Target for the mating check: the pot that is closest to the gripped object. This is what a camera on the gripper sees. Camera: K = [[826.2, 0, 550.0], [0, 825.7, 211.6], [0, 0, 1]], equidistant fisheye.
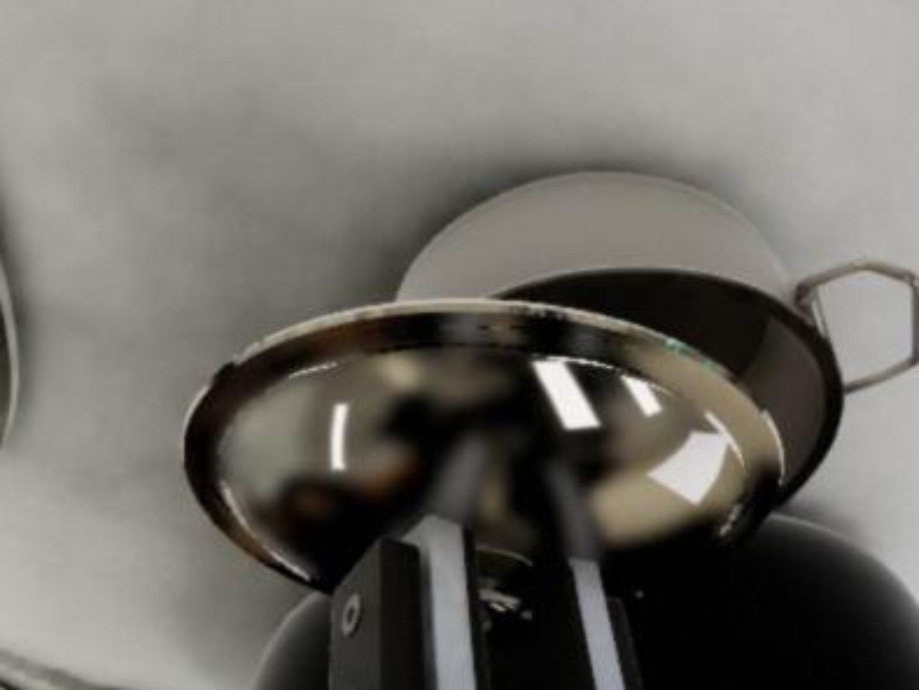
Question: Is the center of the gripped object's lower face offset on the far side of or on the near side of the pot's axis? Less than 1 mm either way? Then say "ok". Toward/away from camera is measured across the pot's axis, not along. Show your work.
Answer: Leading end at (480, 496), pot at (608, 456)
Gap along the axis ≈ 16.0 mm
Pushed straight on, it lands at (480, 422)
Its miss has a component of 43.5 px to the near side
Scale that way ≈ 3.39 px/mm
Offset = 43.5 / 3.39 = 12.8 mm
Final answer: near side

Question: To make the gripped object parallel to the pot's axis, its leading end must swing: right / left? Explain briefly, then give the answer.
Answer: Leading end at (480, 496)
10 mm back along its center line: (479, 550)
If it were straight, that would be at (481, 548)
The difference has a component of 2.4 px left
At about 6.43 px/mm, that's 2.4 / 6.43 = 0.4 mm
Its back end leans asin(0.4 / 10) = 2° that way, so its leading end points right
Final answer: left

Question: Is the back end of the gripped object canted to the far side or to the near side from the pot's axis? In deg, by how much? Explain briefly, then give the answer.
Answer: If it were straight, the gripped object would be seen about 55° from end-on
It's seen about 60° from end-on
Its back end leans 60 - 55 = 5° to the far side, so its leading end points to the near side
Final answer: far side, 5 degrees
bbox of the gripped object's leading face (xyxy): [187, 291, 776, 608]
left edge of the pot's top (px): (364, 470)
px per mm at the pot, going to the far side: 3.2
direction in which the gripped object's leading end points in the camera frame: [-0.03, -0.64, 0.77]
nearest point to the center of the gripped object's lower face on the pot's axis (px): (618, 527)
